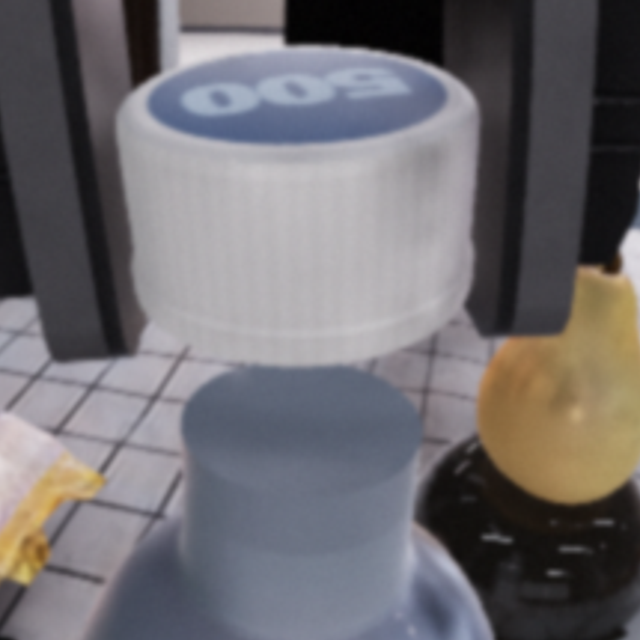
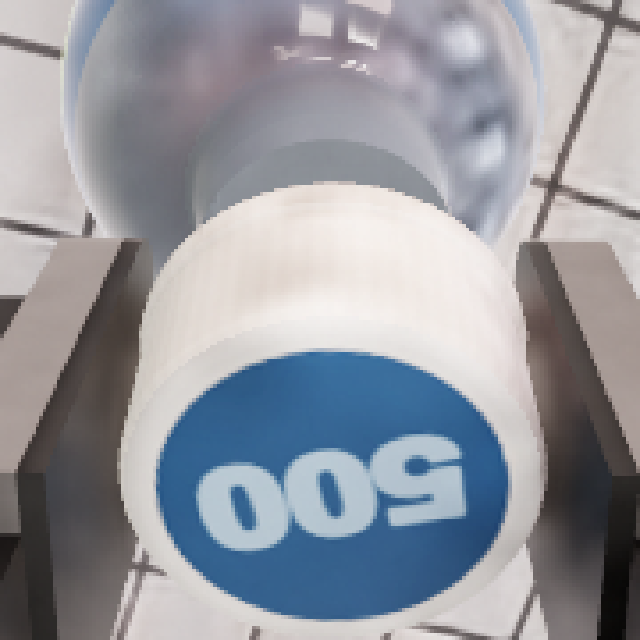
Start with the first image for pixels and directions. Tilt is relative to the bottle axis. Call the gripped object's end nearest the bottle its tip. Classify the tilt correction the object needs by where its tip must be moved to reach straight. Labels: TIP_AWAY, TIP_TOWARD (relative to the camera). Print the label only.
TIP_TOWARD
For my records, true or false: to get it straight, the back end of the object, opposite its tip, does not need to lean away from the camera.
False
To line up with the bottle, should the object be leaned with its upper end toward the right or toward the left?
Its upper end should be leaned toward the right.
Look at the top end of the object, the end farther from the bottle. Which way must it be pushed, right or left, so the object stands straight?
Right
